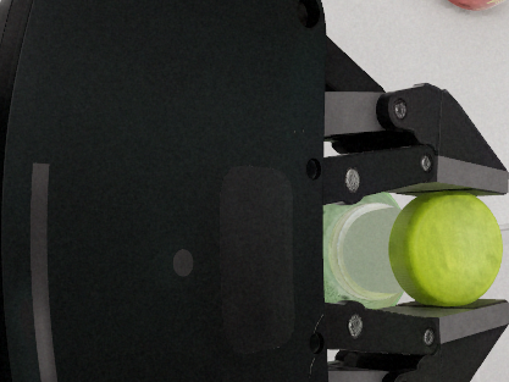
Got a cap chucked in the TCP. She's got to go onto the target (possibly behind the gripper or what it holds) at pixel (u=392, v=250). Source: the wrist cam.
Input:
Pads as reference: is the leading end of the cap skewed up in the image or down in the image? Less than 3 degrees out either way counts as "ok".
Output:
ok
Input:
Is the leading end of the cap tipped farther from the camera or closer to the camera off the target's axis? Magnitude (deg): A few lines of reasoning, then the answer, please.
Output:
If it were straight, the cap would be seen about 30° from end-on
It's seen about 29° from end-on
Its back end leans 30 - 29 = 1° closer to the camera, so its leading end points farther from the camera
Answer: Farther, 1 degree
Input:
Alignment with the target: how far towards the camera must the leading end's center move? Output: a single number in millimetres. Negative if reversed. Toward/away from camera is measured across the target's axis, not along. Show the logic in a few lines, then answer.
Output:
Leading end at [438, 248], target at [392, 250]
Gap along the axis ≈ 25.3 mm
Pushed straight on, it lands at [397, 251]
Its miss has a component of 5.5 px farther from the camera
Scale that way ≈ 2.84 px/mm
Offset = 5.5 / 2.84 = 1.9 mm
Answer: 1.9
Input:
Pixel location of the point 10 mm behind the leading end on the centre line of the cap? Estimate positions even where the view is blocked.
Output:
[456, 248]
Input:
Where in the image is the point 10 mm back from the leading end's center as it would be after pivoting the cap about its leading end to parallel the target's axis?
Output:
[457, 248]
